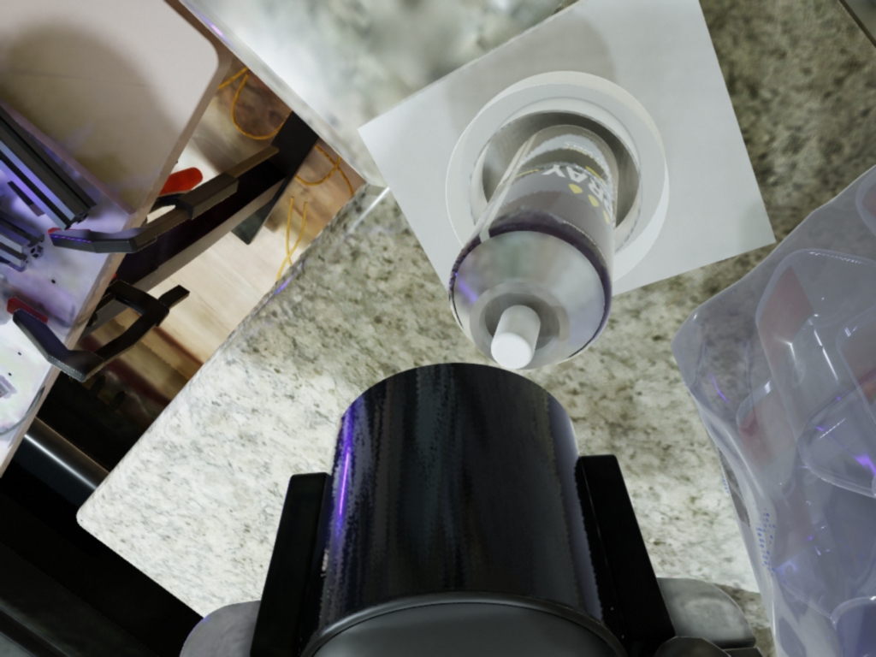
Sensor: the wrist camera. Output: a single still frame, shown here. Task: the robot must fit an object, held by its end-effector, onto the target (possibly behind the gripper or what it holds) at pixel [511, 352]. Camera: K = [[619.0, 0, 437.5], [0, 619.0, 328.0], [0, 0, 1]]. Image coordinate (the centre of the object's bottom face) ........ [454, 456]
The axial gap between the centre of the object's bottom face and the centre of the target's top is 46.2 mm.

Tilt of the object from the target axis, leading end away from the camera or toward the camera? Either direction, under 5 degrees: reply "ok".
ok

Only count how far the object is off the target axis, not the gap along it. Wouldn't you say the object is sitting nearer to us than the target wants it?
Yes

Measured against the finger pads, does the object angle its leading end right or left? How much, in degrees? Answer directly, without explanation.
1 degree right

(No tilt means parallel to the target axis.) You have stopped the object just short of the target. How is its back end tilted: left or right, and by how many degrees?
Right, 16°

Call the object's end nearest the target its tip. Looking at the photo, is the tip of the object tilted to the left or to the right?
To the left.

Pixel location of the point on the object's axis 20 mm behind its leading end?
[457, 535]

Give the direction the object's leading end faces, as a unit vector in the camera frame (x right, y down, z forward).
[0.00, -0.59, 0.81]

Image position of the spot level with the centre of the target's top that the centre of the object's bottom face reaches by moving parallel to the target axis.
[493, 343]

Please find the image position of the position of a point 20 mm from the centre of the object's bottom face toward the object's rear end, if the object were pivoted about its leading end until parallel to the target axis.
[429, 527]
